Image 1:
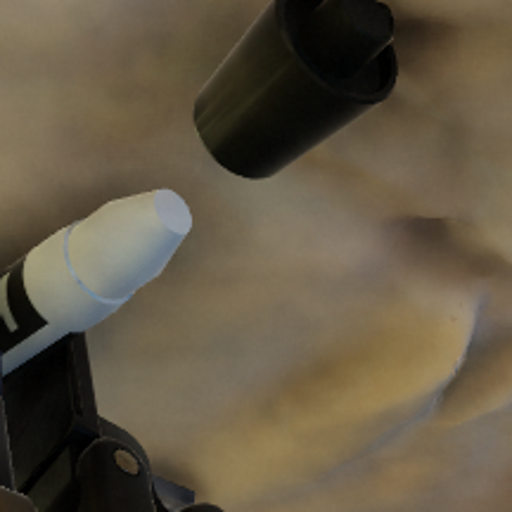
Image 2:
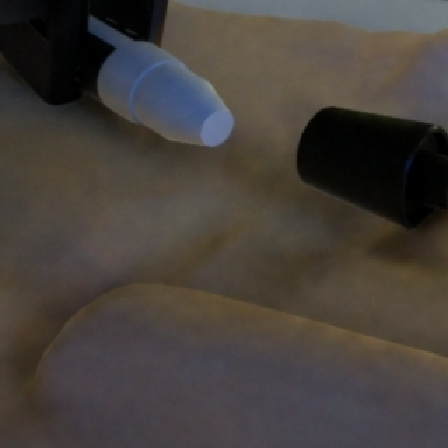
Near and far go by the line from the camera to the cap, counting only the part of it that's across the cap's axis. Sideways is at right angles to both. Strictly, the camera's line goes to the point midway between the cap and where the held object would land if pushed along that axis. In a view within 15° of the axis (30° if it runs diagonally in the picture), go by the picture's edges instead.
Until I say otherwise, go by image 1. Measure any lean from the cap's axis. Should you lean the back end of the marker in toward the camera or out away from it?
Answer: away
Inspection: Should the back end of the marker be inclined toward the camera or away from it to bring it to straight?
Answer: The back end should be inclined 10° away from the camera.
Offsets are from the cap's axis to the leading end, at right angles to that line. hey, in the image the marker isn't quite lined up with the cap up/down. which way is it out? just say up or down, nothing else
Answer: down
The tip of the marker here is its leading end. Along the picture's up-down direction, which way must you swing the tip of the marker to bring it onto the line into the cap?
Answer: Upward
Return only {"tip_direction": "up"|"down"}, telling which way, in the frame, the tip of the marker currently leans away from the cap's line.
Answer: {"tip_direction": "down"}
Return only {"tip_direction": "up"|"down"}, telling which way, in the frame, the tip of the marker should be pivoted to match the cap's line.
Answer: {"tip_direction": "up"}
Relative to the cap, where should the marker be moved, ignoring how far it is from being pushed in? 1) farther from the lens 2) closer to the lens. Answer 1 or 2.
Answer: 2
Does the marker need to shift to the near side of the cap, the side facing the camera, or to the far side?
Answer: near
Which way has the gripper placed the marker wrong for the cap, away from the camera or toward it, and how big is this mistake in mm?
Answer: Away from the camera, 2.3 mm.
